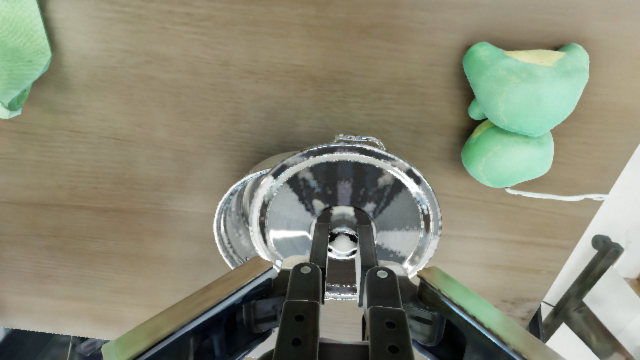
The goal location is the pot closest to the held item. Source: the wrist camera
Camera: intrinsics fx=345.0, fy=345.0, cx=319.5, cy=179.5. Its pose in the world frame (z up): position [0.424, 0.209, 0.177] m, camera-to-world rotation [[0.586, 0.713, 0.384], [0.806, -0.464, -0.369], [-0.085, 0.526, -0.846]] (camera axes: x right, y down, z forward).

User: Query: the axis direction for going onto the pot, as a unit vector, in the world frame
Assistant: [0.00, 0.00, -1.00]

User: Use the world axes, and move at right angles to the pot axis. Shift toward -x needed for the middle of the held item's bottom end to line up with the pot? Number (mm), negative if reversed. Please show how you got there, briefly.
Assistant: Move to the right ≈ -22.1 mm, along [0.66, 0.75, 0.00]
Move away from the viewer ≈ 17.9 mm, along [0.75, -0.66, 0.00]
x: -22.1 × 0.66 + 17.9 × 0.75 = -1.2 mm
Answer: +1.2

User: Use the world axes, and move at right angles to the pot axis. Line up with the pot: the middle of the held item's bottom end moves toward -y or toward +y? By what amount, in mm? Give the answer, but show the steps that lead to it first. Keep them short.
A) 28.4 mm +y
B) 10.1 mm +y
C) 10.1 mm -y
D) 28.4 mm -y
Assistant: Move to the right ≈ -22.1 mm, along [0.66, 0.75, 0.00]
Move away from the viewer ≈ 17.9 mm, along [0.75, -0.66, 0.00]
y: -22.1 × 0.75 + 17.9 × -0.66 = -28.4 mm
Answer: D

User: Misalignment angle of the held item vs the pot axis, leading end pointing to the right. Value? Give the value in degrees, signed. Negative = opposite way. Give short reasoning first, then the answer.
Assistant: Leading end at (343, 229)
10 mm back along its center line: (342, 241)
If it were straight, that would be at (342, 242)
The difference has a component of 0.1 px to the right
At about 2.01 px/mm, that's 0.1 / 2.01 = 0.0 mm
Its rear end leans asin(0.0 / 10) = 0° that way
Answer: 0

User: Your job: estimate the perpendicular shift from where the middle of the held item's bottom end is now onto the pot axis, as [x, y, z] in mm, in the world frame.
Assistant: [-1.2, -28.4, 0.0]

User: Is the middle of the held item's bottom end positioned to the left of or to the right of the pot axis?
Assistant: Right

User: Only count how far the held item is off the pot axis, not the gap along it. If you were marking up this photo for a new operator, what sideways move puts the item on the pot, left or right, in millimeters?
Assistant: Left, 22.1 mm

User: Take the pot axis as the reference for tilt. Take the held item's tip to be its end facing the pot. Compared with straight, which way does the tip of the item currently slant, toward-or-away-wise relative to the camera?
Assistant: Away from the camera

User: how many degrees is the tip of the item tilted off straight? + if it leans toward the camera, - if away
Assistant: -3°

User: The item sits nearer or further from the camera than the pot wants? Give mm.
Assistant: Nearer, 17.9 mm.

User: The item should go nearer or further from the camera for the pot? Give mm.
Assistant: Further, 17.9 mm.

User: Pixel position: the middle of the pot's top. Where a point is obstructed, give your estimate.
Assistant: (300, 242)

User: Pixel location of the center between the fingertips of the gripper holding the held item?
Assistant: (342, 240)

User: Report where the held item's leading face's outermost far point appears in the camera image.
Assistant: (332, 296)

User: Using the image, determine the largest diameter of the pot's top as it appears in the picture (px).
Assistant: 178 px

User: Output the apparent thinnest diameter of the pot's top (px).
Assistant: 133 px

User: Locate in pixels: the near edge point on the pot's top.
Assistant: (306, 165)

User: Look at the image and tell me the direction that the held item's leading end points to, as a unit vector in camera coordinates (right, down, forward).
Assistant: [0.07, -0.48, 0.87]

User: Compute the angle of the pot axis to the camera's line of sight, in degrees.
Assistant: 43°

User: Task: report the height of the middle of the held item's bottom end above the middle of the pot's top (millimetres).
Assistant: 5.4 mm

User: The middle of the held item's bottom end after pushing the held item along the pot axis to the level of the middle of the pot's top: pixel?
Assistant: (343, 222)
